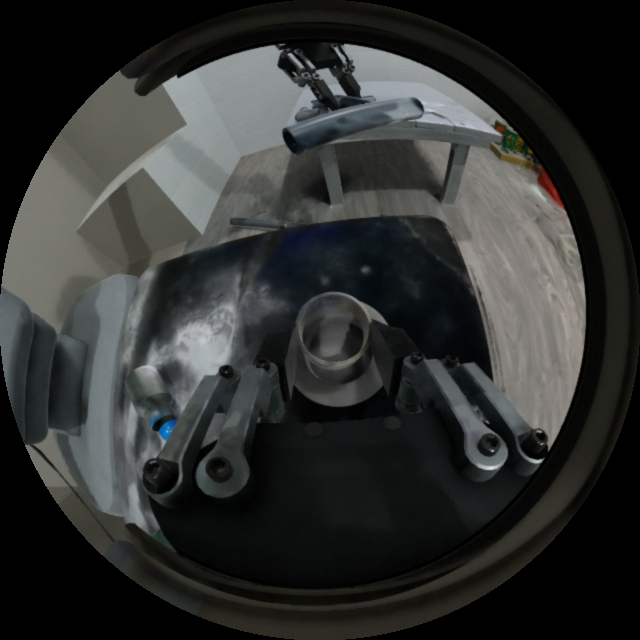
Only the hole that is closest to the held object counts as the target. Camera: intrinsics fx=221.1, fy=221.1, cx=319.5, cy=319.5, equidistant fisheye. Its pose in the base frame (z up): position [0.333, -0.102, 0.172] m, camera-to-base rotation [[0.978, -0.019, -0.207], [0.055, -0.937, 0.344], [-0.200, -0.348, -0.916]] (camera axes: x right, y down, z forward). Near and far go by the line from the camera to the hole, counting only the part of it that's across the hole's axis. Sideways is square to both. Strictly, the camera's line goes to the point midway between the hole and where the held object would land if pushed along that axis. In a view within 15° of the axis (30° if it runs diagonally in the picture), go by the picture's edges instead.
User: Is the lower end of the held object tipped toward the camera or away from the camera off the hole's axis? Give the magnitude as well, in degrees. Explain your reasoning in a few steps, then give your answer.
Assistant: Lower end at (333, 335)
10 mm back along its center line: (333, 331)
If it were straight, that would be at (330, 331)
The difference has a component of 1.6 px toward the camera
At about 1.57 px/mm, that's 1.6 / 1.57 = 1.0 mm
Its top leans asin(1.0 / 10) = 6° that way, so its lower end points away from the camera
=> Away, 6°
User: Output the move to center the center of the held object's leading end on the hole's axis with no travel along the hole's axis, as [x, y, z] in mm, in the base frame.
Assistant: [2.7, -7.7, 0.0]
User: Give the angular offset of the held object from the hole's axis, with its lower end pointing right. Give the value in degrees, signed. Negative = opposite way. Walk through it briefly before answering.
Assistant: Lower end at (333, 335)
10 mm back along its center line: (333, 331)
If it were straight, that would be at (330, 331)
The difference has a component of 2.4 px right
At about 1.67 px/mm, that's 2.4 / 1.67 = 1.4 mm
Its top leans asin(1.4 / 10) = 8° that way, so its lower end points left
=> -8
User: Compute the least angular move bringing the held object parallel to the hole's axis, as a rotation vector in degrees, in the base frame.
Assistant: [-1, -10, 0]
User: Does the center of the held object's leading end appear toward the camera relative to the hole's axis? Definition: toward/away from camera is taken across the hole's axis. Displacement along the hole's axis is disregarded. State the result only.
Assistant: No
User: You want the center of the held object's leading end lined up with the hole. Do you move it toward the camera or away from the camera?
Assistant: Toward
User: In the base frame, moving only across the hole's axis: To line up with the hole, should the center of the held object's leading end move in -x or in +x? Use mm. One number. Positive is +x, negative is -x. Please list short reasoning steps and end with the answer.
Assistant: Move right ≈ -1.4 mm, along [0.87, 0.49, 0.00]
Move away from the camera ≈ -8.0 mm, along [-0.49, 0.87, 0.00]
x: -1.4 × 0.87 + -8.0 × -0.49 = 2.7 mm
=> 2.7
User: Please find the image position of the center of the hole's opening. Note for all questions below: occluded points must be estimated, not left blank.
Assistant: (337, 349)
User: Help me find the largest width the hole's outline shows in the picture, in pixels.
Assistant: 70 px
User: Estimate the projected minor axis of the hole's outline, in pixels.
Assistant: 67 px
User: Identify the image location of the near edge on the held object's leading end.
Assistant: (348, 366)
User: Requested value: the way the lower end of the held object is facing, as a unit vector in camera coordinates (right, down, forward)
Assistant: [0.03, 0.33, 0.95]
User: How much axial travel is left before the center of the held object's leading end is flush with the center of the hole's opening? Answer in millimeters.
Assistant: Can't tell exactly when looking along the axis: probably 0 to 12 mm. A look from the side would help.
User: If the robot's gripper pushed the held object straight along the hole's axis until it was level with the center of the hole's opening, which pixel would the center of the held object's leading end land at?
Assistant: (334, 338)
